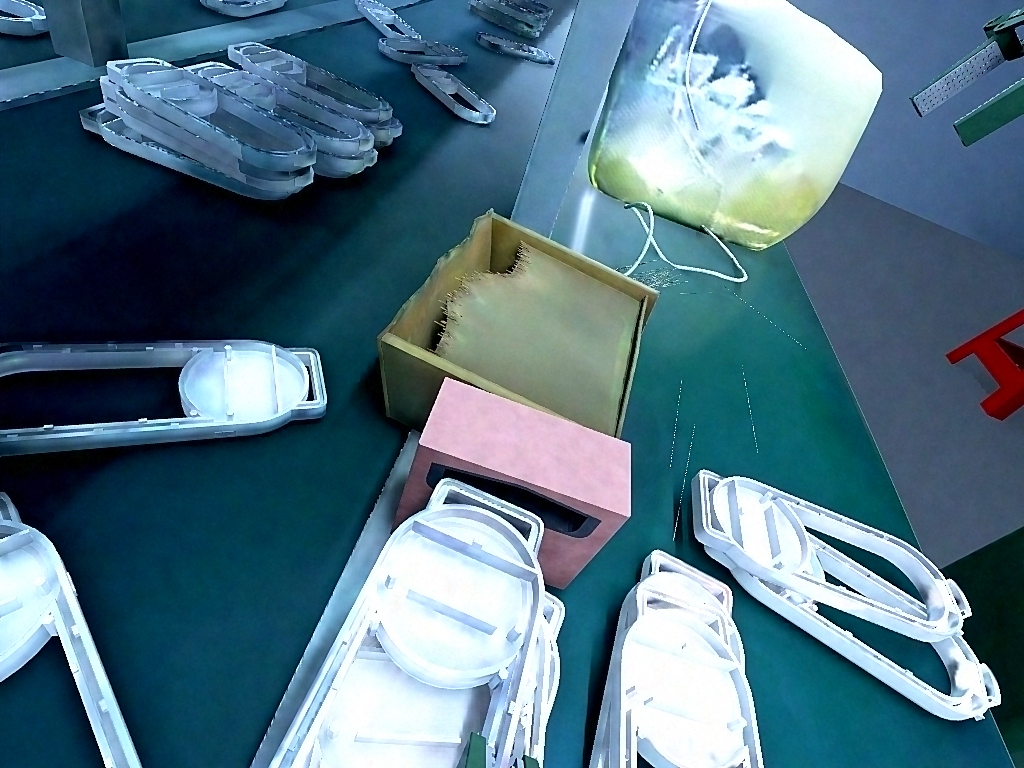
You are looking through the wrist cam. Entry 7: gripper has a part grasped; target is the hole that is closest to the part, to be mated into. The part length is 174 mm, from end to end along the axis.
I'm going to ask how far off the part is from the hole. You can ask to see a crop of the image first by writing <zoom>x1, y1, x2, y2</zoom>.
<zoom>170, 238, 700, 768</zoom>
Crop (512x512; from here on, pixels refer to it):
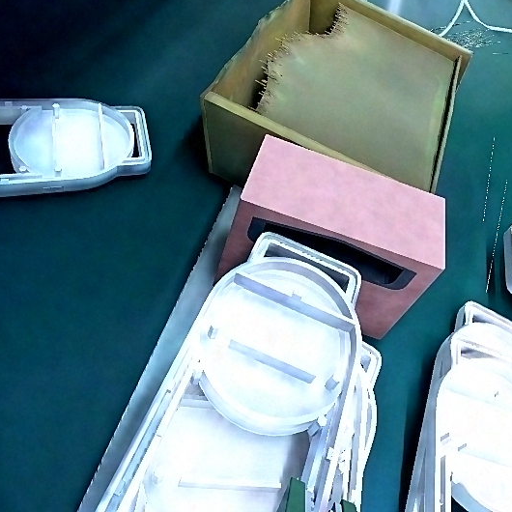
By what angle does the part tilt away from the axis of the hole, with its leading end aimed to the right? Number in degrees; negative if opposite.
5.7
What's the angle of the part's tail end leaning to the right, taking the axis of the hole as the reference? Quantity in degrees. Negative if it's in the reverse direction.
-5.7
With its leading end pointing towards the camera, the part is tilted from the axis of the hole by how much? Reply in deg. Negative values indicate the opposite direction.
-1.2
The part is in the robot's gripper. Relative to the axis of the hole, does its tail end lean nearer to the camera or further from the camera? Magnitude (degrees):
nearer, 1.2 degrees
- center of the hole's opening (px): [331, 253]
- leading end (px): [310, 256]
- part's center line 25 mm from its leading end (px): [292, 303]
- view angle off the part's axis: 54.5 degrees
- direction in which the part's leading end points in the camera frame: [0.26, -0.61, 0.75]
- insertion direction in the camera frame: [0.17, -0.65, 0.74]
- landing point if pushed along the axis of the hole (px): [311, 250]
